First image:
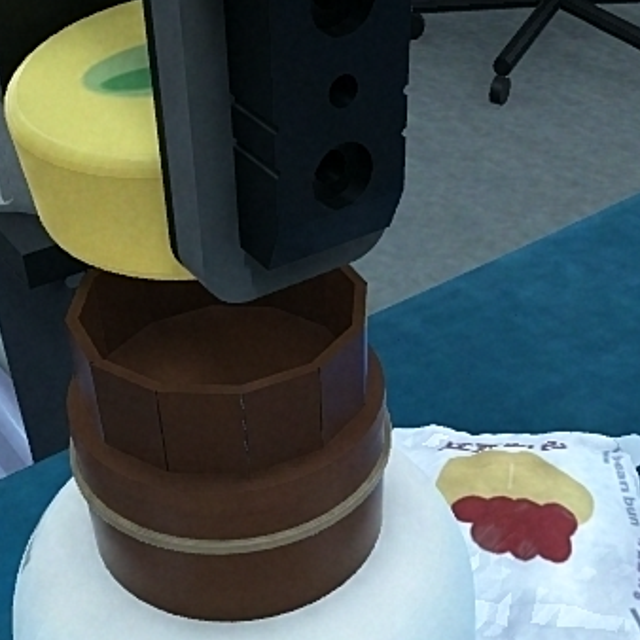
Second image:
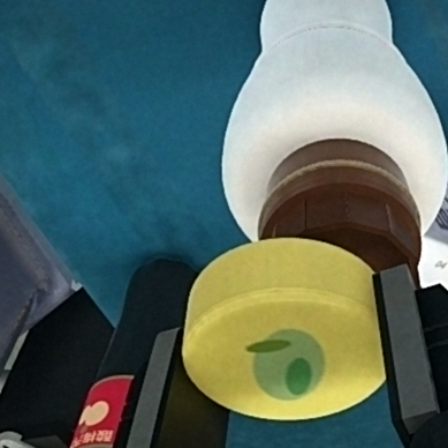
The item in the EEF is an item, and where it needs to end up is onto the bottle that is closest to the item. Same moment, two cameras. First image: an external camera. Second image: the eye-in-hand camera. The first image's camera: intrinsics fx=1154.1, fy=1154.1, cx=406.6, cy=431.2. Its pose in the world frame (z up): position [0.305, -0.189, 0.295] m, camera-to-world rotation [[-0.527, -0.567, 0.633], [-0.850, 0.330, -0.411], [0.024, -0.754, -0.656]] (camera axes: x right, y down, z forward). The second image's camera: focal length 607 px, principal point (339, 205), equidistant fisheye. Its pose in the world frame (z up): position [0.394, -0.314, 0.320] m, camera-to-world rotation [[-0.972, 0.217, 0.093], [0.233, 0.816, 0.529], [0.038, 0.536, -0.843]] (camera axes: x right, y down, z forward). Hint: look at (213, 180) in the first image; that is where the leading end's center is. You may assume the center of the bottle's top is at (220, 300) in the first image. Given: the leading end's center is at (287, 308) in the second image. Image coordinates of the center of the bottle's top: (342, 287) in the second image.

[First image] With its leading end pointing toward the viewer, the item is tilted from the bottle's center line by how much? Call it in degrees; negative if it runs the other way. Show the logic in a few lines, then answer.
If it were straight, the item would be seen about 61° from end-on
It's seen about 59° from end-on
Its back end leans 61 - 59 = 2° toward the viewer, so its leading end points away from the viewer
=> -2
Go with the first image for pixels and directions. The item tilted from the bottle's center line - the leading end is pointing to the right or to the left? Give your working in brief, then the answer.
Leading end at (213, 180)
10 mm back along its center line: (196, 103)
If it were straight, that would be at (205, 100)
The difference has a component of 9.4 px to the left
At about 9.07 px/mm, that's 9.4 / 9.07 = 1.0 mm
Its back end leans asin(1.0 / 10) = 6° that way, so its leading end points to the right
=> right
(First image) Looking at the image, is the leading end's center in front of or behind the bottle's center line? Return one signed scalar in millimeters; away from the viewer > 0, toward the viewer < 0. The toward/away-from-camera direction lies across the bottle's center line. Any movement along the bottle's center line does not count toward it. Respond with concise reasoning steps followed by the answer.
The first image: leading end at (213, 180), bottle at (220, 300)
The second image: leading end at (287, 308), bottle at (342, 287)
Let g be the gap along the axis, d the offset away from the first image's camera, and s the offset to the right in the first image
s ≈ 0.5 mm
In the first image it looks 14.0 mm out along the axis: 0.83 g + 0.56 d = 14.0
In the second image it looks -11.5 mm across the axis (right is positive): -0.98 d + 0.2 s = -11.5
Solving: g = 8.9 mm, d = 11.8 mm
=> 11.8
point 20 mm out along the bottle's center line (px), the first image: (204, 140)
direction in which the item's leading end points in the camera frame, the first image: [0.07, 0.71, 0.70]
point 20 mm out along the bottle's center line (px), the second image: (347, 354)
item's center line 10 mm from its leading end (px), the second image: (288, 347)
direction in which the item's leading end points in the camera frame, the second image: [-0.07, -0.62, 0.78]
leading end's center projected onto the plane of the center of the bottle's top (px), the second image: (289, 280)
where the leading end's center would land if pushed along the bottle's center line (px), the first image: (219, 246)
